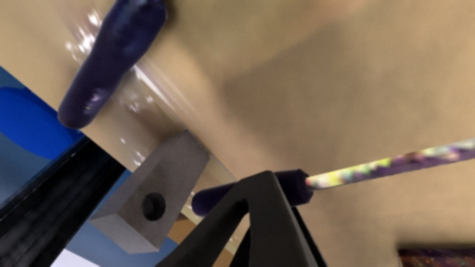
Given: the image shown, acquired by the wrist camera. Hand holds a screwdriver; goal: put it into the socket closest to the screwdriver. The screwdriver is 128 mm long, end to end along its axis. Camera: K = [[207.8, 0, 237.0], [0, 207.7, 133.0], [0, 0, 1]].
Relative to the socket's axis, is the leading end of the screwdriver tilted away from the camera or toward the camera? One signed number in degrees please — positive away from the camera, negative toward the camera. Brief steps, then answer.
If it were straight, the screwdriver would be seen about 47° from end-on
It's seen about 42° from end-on
Its tail end leans 47 - 42 = 5° toward the camera, so its leading end points away from the camera
Answer: 5
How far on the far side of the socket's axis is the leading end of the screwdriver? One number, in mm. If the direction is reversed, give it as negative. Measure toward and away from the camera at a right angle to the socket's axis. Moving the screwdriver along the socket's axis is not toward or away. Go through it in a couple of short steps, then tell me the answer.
Leading end at (199, 204), socket at (154, 206)
Gap along the axis ≈ 30.6 mm
Pushed straight in, it lands at (159, 212)
Its miss has a component of 4.5 px away from the camera
Scale that way ≈ 1.57 px/mm
Offset = 4.5 / 1.57 = 2.9 mm
Answer: 2.9
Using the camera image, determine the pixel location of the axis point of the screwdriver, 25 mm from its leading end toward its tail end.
(238, 196)
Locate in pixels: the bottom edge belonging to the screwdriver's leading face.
(201, 216)
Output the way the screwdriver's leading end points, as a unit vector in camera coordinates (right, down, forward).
[-0.77, 0.32, 0.55]
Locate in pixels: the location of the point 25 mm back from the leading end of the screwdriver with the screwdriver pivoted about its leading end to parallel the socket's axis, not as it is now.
(241, 195)
